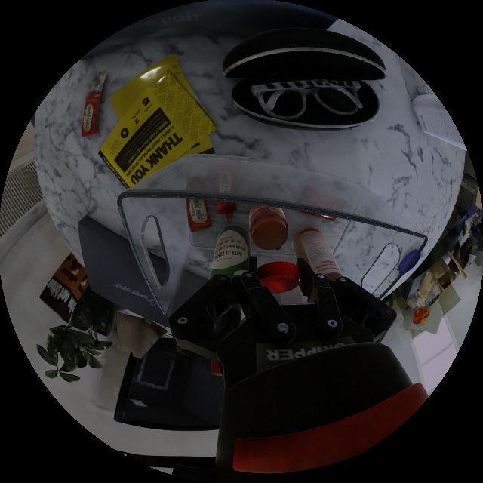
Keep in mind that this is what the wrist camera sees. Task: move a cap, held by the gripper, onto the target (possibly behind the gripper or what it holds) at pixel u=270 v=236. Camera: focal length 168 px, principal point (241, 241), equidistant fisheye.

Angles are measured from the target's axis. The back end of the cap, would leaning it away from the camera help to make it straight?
No
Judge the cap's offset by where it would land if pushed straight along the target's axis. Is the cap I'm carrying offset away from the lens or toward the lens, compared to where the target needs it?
It's offset away from the lens.
